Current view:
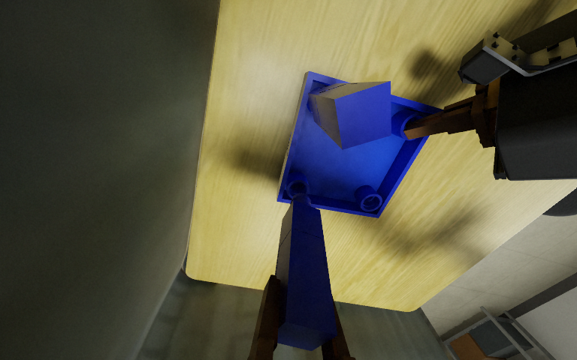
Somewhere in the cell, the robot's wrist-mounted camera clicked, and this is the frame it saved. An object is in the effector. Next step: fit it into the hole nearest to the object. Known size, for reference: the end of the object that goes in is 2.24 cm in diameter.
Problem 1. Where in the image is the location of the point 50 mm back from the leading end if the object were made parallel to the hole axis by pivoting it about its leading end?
(306, 232)
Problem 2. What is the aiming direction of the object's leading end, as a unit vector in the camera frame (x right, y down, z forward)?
[0.06, -0.52, 0.85]
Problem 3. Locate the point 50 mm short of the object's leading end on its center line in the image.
(300, 233)
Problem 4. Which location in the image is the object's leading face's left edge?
(292, 201)
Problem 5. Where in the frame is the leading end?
(300, 200)
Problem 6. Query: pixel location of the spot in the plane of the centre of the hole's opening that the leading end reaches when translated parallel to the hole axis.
(297, 185)
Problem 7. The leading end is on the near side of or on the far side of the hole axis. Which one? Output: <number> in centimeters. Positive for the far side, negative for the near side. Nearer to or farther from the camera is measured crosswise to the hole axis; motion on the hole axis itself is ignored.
-0.8
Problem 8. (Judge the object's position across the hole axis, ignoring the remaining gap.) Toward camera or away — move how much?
8 mm away from the camera.
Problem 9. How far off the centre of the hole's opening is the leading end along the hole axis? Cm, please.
Hard to tell at this size: probably 1.9 to 4.4 cm. A closer look would settle it.
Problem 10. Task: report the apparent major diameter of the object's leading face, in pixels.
17 px
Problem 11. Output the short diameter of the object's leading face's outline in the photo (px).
14 px
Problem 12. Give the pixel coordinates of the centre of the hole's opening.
(297, 190)
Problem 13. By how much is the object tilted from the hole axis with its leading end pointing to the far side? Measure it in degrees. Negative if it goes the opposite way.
-1.4
